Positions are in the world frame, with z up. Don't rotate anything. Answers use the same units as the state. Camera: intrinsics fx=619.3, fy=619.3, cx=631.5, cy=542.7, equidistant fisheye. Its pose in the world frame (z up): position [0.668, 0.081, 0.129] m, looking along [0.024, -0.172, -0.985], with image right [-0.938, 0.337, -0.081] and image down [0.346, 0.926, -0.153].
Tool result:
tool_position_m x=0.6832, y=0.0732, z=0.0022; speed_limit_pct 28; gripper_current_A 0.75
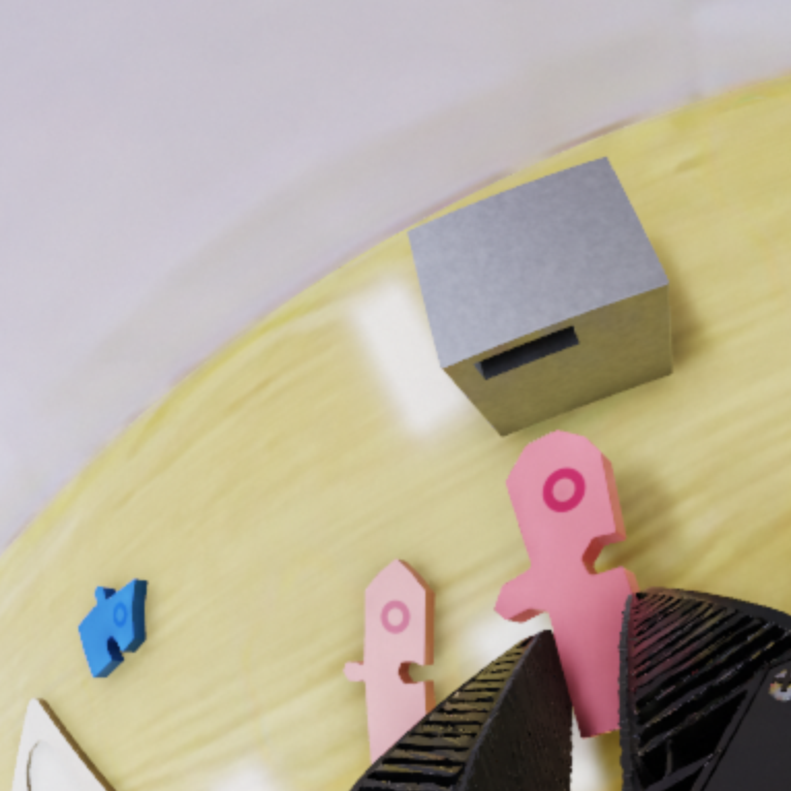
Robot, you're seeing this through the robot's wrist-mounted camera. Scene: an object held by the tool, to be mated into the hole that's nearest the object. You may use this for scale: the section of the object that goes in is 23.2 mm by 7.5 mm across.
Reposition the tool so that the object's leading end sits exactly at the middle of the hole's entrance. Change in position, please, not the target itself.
x=-0.0019, y=-0.0242, z=-0.0003
